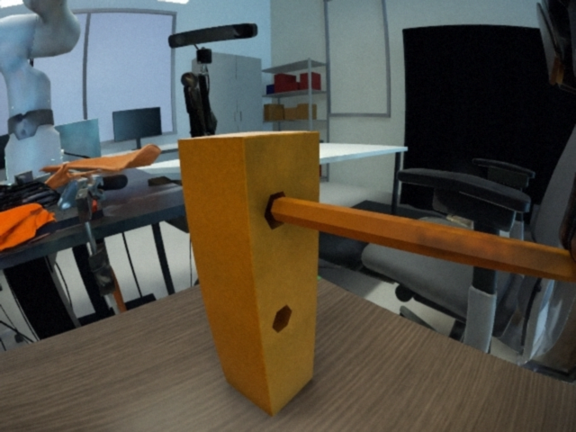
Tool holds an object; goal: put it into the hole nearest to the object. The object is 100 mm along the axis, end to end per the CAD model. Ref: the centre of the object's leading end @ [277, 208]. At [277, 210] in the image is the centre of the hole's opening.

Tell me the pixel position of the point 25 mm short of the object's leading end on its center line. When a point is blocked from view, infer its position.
[351, 221]
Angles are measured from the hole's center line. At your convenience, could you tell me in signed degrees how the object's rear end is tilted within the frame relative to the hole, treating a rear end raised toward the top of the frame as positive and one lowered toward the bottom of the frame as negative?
+2°
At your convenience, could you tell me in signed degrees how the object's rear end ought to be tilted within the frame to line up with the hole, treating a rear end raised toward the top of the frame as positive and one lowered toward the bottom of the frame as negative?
-2°
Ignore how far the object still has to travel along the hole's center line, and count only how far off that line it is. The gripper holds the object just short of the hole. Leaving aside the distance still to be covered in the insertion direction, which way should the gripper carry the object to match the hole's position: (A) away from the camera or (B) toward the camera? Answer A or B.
A
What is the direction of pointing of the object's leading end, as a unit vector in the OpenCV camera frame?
[-0.75, -0.15, 0.64]
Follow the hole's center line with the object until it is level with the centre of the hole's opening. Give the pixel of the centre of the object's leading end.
[269, 206]
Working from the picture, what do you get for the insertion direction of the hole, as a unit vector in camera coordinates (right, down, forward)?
[-0.77, -0.20, 0.60]
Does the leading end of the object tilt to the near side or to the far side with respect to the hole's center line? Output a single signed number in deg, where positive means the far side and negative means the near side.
3
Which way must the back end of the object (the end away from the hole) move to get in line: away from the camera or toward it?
Away from the camera
